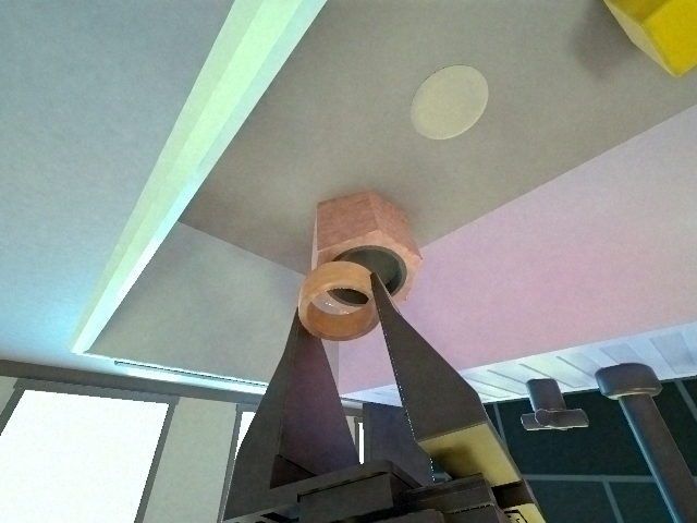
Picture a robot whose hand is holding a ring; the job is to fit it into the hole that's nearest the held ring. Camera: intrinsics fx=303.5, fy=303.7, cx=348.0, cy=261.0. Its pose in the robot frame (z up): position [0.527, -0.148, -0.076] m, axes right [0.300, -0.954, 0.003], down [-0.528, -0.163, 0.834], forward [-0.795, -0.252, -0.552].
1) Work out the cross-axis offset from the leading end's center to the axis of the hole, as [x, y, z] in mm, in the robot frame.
[0.5, -15.8, -0.2]

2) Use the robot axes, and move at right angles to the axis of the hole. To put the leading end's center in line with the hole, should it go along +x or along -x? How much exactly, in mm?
0.5 mm +x

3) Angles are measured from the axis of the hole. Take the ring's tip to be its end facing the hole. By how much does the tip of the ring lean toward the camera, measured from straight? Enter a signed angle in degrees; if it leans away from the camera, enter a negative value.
-4°

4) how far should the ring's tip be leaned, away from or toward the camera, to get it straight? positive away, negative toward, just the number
-4°

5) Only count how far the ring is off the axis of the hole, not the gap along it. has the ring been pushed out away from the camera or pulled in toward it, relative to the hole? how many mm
pulled in toward the camera, 5.7 mm

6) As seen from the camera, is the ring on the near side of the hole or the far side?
near

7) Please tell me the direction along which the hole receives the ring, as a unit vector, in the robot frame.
[-0.30, 0.00, -0.96]

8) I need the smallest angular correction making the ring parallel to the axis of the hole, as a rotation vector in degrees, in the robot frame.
[3, -3, -1]
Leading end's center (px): [340, 292]
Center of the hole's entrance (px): [365, 278]
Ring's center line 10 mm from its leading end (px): [340, 305]
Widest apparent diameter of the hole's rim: 74 px
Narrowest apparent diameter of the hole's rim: 53 px
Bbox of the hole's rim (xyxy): [328, 249, 402, 304]
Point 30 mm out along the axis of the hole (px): [373, 320]
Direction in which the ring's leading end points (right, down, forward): [-0.05, -0.59, 0.81]
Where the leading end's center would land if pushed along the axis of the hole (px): [338, 275]
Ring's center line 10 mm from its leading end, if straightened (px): [341, 306]
